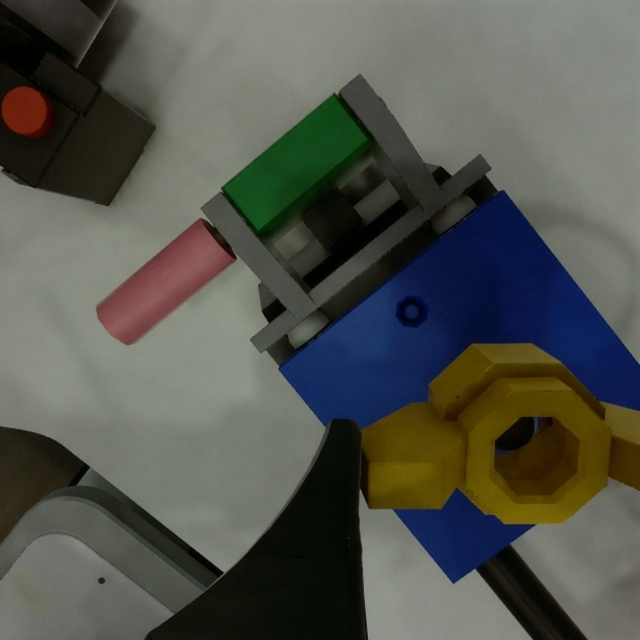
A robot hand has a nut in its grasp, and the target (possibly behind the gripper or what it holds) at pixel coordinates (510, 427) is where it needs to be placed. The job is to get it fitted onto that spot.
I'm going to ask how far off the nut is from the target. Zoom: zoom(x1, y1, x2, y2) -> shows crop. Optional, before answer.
zoom(360, 280, 610, 530)
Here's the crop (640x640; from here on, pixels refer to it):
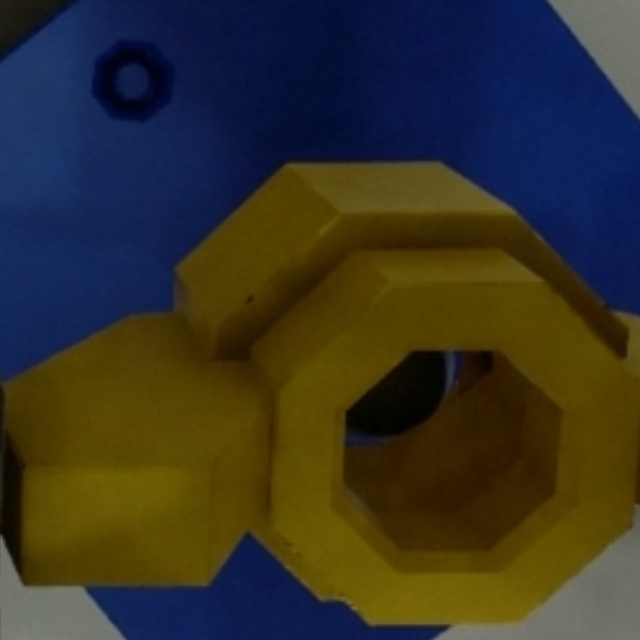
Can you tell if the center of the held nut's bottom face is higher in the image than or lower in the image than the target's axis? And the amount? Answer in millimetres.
5.0 mm higher
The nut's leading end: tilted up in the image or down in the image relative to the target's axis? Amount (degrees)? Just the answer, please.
5 degrees up
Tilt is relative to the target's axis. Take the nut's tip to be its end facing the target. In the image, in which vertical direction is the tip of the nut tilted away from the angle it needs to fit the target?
Up
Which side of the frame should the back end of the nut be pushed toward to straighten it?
Left
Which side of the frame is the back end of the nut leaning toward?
Right
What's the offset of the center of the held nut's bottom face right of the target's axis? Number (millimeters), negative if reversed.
-4.3
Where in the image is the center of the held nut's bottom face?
[351, 336]
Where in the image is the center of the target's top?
[384, 377]
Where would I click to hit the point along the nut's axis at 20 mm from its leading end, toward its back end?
[425, 422]
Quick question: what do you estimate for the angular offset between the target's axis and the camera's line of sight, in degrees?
22
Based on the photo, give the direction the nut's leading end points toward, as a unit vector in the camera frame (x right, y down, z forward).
[0.01, -0.19, 0.98]
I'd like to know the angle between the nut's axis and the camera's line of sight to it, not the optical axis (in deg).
26
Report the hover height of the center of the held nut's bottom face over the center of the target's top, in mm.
4.1
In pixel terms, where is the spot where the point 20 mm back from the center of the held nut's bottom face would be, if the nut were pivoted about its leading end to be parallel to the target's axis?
[415, 400]
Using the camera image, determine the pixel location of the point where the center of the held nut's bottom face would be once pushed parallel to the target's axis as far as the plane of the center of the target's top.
[341, 326]
